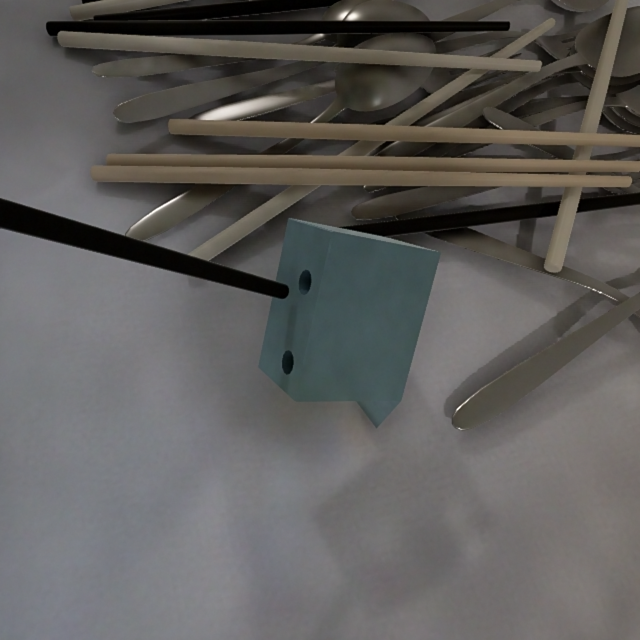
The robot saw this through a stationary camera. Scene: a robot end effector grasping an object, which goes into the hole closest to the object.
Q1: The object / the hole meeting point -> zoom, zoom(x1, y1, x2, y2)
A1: zoom(180, 210, 350, 380)
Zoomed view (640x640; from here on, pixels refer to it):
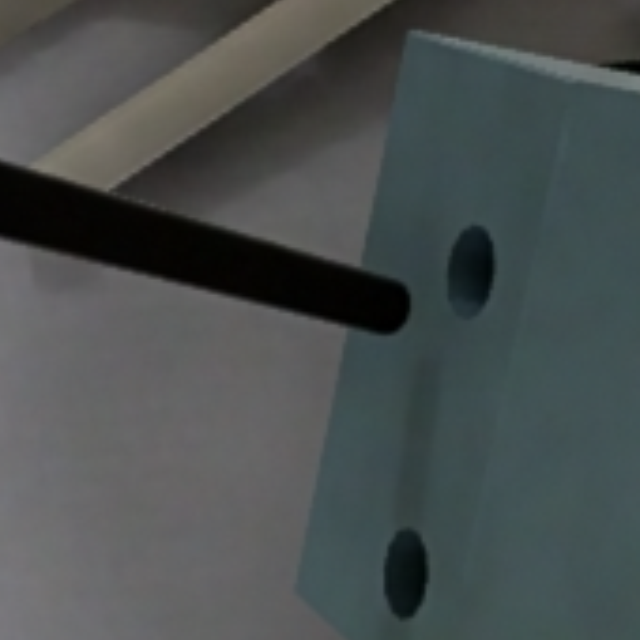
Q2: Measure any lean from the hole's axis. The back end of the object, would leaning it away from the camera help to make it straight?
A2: Yes
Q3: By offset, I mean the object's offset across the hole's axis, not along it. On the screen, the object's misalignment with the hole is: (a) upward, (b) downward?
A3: (b) downward
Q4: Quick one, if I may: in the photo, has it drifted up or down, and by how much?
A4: Down, 3.5 mm
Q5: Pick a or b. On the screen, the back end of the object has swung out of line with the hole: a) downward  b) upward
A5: b
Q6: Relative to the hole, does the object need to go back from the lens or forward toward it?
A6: Forward toward the lens, 5.0 mm.
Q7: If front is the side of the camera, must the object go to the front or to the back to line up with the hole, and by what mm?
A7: To the front, 5.0 mm.
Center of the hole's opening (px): (470, 272)
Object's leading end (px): (398, 309)
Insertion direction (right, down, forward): [0.85, 0.07, 0.53]
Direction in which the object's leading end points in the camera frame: [0.73, 0.18, 0.66]
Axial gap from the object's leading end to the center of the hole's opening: 3.1 mm
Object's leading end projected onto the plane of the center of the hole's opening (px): (433, 313)
